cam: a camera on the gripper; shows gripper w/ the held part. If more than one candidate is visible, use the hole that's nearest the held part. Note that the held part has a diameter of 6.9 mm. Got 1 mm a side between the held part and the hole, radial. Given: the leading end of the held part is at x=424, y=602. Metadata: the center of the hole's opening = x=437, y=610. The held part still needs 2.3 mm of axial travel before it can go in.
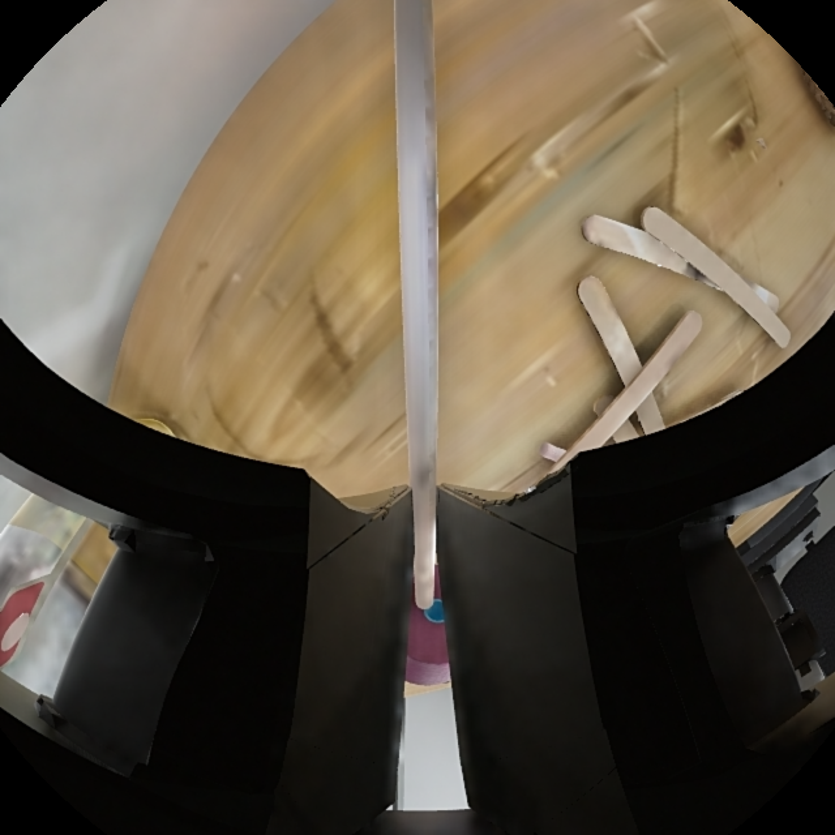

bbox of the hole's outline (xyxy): [426, 601, 448, 620]
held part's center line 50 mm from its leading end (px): x=423, y=523
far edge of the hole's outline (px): x=440, y=601
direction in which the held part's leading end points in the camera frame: [0.02, 0.84, 0.54]
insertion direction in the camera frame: [-0.12, 0.83, 0.54]
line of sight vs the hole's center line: 28°
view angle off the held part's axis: 28°
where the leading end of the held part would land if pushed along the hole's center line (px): x=423, y=604

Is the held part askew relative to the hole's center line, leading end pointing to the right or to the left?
right

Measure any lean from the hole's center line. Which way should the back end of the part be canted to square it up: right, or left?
It should be canted right.
